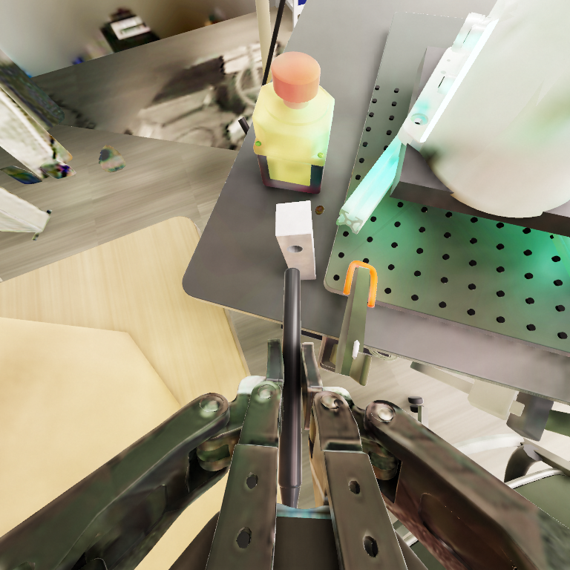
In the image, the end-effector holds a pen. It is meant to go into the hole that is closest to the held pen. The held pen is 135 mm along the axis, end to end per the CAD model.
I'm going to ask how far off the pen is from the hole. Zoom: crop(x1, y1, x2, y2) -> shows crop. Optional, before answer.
crop(230, 220, 330, 320)
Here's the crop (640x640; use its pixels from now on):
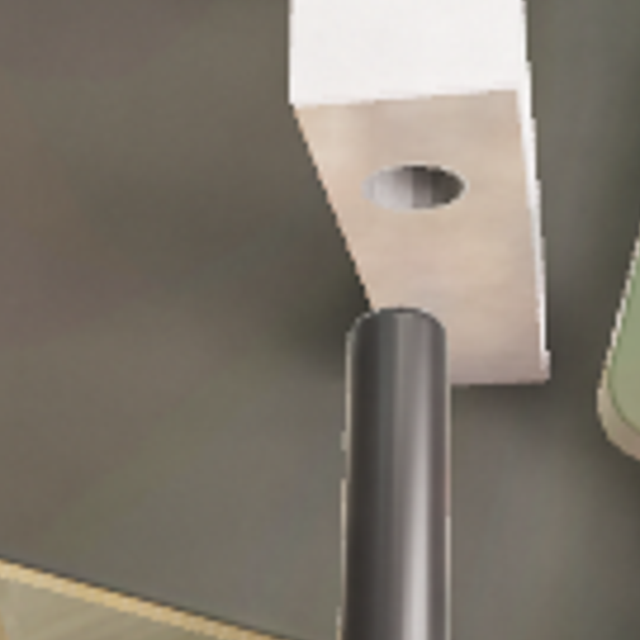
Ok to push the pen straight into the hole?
Not yet. Swing the pen's tail end 12° further from the camera, pivoting on its leading end. Shift the pen 1.9 mm to the right and 2.5 mm further from the camera. Then guide it straight in.
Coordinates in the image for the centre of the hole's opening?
[414, 188]
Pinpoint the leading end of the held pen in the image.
[398, 325]
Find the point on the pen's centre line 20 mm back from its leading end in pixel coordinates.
[397, 484]
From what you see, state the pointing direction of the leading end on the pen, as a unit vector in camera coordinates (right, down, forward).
[0.02, -0.87, 0.49]
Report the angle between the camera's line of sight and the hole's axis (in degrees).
63
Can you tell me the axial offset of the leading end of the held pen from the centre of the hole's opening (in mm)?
18.2
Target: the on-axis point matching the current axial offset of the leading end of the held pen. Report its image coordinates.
[415, 332]
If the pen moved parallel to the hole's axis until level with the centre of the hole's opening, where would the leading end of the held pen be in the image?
[397, 178]
